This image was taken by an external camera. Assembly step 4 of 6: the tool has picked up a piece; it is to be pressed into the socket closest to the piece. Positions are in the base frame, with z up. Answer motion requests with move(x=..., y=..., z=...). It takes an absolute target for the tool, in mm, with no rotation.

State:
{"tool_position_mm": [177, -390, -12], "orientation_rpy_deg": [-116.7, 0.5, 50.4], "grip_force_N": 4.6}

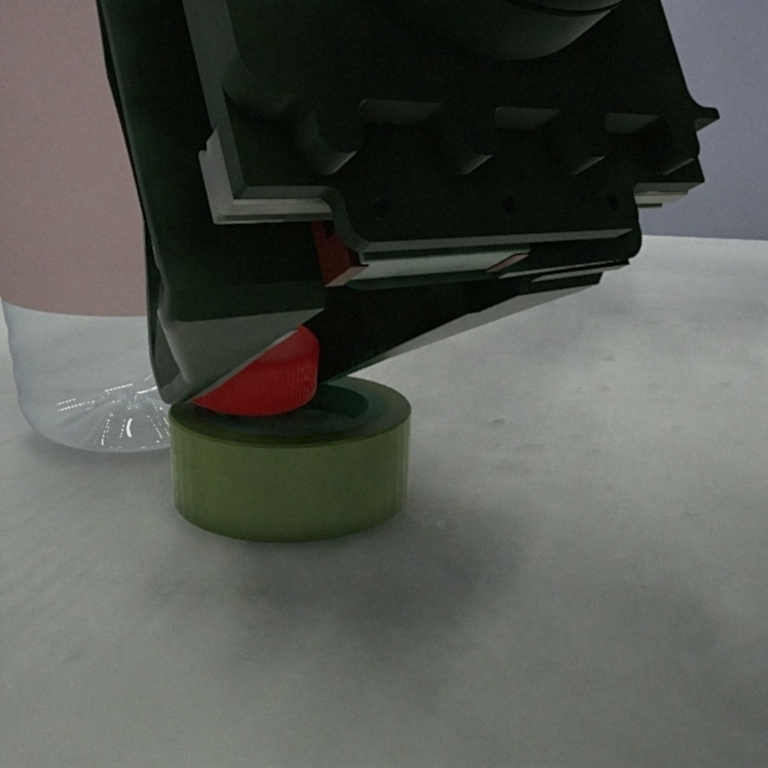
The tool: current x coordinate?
177 mm
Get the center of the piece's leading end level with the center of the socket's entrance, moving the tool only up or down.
move(x=177, y=-390, z=-16)
